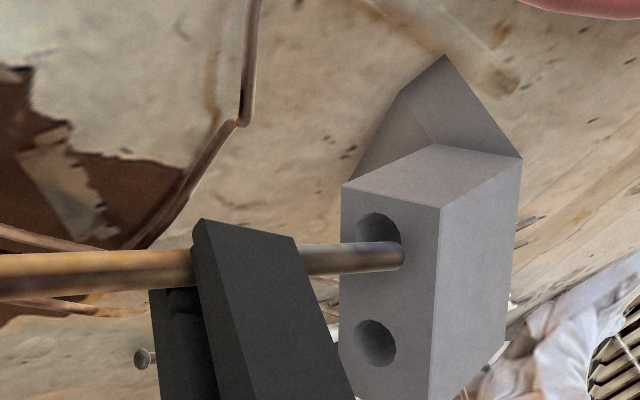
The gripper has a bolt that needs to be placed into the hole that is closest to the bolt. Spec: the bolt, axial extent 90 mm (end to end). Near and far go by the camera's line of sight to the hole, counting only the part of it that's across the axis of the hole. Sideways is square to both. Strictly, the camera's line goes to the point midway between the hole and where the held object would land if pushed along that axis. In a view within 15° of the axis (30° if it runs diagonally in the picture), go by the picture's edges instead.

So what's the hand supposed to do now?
Tilt the bolt's rear end 17.8 degrees down in the image, pivoting on its leading end. Shift the bolt 0.0048 m up in the image and 0.0026 m farther from the camera. Then slide it straight in.
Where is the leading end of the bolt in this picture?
(396, 255)
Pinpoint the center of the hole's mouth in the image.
(377, 238)
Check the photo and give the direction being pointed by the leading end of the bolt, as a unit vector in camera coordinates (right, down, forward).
[0.70, 0.02, 0.72]
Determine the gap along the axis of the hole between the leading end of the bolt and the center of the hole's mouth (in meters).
0.0013
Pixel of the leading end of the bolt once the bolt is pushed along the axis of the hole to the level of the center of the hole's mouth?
(400, 253)
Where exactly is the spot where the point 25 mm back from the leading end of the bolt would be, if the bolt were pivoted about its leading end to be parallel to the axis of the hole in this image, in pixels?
(323, 303)
